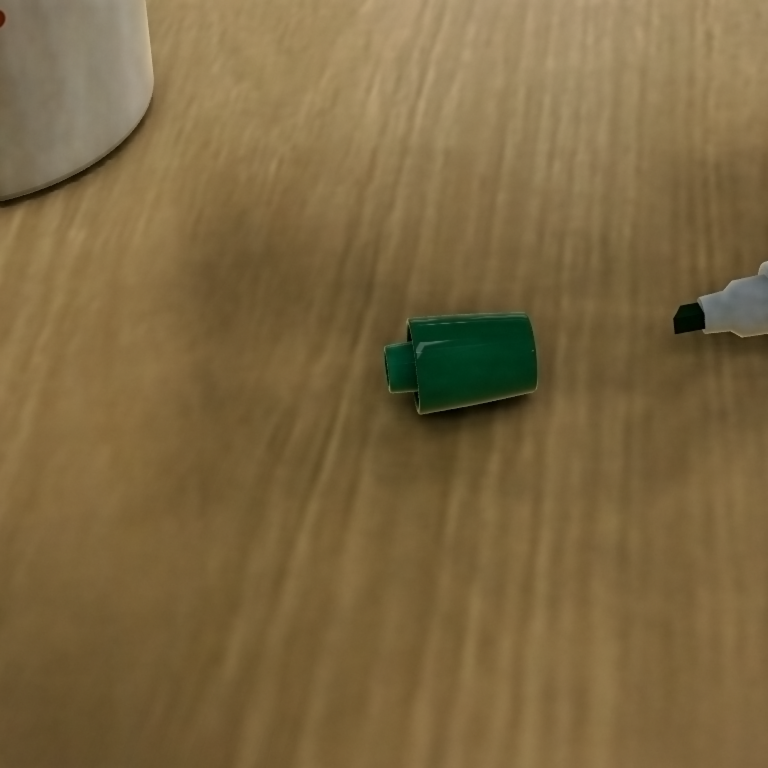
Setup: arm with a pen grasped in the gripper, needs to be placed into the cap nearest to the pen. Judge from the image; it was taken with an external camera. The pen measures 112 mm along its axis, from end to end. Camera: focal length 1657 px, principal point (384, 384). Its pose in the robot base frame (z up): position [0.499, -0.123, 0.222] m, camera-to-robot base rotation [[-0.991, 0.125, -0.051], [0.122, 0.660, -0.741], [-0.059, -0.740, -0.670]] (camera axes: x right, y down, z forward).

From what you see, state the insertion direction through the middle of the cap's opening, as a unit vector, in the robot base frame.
[1.00, 0.00, 0.00]

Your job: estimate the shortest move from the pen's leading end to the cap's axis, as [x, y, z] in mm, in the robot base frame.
[0.0, 0.2, -2.6]

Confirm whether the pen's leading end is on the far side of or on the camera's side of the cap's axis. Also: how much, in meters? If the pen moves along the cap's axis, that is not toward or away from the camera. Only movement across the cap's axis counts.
0.0016 m to the camera's side

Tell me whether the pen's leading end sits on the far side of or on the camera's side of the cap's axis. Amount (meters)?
0.0016 m to the camera's side

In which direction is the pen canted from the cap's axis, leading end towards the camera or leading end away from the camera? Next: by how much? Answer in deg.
4.5° away

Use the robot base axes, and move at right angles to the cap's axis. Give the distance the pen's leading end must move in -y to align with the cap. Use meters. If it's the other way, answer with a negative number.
-0.0002

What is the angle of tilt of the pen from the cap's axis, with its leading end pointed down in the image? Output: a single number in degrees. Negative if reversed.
3.3

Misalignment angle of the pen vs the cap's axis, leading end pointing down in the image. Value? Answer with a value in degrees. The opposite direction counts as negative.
3.3

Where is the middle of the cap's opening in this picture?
(530, 351)

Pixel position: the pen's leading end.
(672, 323)

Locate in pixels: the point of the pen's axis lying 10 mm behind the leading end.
(723, 314)

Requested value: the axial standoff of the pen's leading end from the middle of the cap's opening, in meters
0.0279

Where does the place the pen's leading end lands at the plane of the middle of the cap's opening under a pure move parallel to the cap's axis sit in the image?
(530, 340)

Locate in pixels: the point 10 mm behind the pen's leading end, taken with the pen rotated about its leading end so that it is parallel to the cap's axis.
(722, 317)
